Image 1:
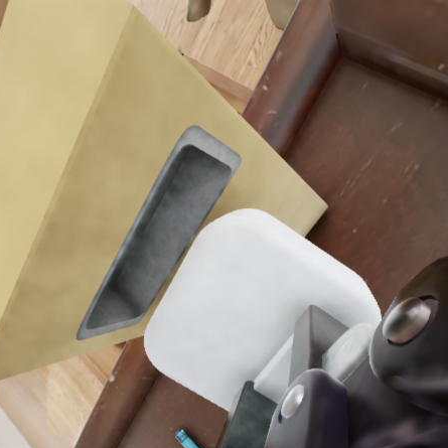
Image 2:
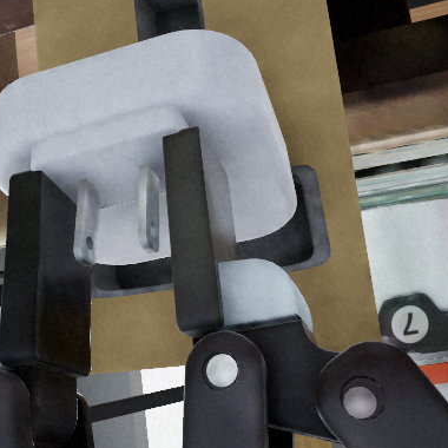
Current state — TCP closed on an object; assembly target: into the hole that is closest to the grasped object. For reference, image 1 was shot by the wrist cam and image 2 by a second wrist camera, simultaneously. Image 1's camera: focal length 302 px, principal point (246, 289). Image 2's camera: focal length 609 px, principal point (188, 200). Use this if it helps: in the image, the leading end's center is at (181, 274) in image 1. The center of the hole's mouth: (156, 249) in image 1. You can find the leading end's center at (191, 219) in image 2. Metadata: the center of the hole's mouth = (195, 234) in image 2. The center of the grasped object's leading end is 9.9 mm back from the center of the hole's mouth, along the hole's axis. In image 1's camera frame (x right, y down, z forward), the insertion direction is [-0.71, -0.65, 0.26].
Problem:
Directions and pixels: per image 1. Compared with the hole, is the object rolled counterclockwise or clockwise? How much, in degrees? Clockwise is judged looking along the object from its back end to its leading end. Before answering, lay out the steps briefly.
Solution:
Across its leading end, its midline runs from (152, 324) to (215, 214)
Matched to the hole, that would run from (150, 325) to (216, 214)
So it's rolled about 2° counterclockwise
Answer: 2° counterclockwise
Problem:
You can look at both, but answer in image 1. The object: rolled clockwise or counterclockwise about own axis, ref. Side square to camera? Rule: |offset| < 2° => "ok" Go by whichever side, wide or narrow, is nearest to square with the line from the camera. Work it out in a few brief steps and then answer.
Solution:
Across its leading end, its midline runs from (152, 324) to (215, 214)
Square to the camera, that would run from (140, 332) to (219, 217)
So it's rolled about 26° counterclockwise
Answer: Counterclockwise
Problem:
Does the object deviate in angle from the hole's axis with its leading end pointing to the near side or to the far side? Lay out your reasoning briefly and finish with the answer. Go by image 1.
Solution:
If it were straight, the object would be seen about 64° from end-on
It's seen about 81° from end-on
Its back end leans 81 - 64 = 17° to the far side, so its leading end points to the near side
Answer: Near side
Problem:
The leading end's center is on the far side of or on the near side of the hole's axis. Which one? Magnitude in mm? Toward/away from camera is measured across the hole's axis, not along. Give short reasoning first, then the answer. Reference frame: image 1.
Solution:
Image 1: leading end at (181, 274), hole at (156, 249)
Image 2: leading end at (191, 219), hole at (195, 234)
Let g be the gap along the axis, d the offset away from image 1's camera, and s the offset downward in image 1
s ≈ 0.2 mm
In image 1 it looks 10.4 mm out along the axis: 0.85 g + 0.53 d = 10.4
In image 2 it looks -3.7 mm across the axis (down is positive): -1.0 d + 0.06 s = -3.7
Solving: g = 9.9 mm, d = 3.7 mm
Answer: 3.7 mm to the far side
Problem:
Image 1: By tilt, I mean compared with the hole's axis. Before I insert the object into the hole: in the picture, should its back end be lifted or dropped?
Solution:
Dropped
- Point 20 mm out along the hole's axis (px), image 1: (199, 291)
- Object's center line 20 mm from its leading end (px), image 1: (233, 309)
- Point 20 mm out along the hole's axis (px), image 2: (176, 229)
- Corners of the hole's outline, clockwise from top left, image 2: (86, 206), (301, 171), (315, 265), (95, 293)
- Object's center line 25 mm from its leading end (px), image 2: (158, 176)
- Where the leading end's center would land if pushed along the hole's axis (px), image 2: (200, 222)
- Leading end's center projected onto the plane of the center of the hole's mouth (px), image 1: (161, 254)
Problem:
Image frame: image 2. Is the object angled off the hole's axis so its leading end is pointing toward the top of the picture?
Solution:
No
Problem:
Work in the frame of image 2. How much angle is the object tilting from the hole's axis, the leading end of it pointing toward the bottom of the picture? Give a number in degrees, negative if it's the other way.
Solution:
19
